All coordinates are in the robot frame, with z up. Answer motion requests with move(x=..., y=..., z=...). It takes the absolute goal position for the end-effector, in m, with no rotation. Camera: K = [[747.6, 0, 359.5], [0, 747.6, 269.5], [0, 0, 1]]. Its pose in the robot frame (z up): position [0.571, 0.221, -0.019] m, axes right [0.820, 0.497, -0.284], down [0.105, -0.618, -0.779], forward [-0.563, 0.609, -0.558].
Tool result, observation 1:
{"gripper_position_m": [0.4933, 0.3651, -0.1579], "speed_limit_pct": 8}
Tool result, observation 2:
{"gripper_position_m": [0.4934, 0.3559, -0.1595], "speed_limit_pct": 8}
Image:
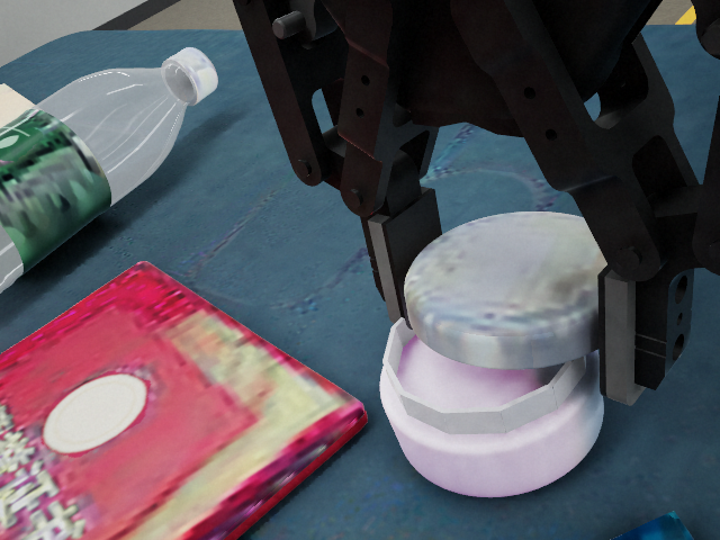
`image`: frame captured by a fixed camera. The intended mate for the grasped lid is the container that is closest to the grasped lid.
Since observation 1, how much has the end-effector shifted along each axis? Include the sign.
[0.0001, -0.0092, -0.0016]
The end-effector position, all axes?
[0.4934, 0.3559, -0.1595]
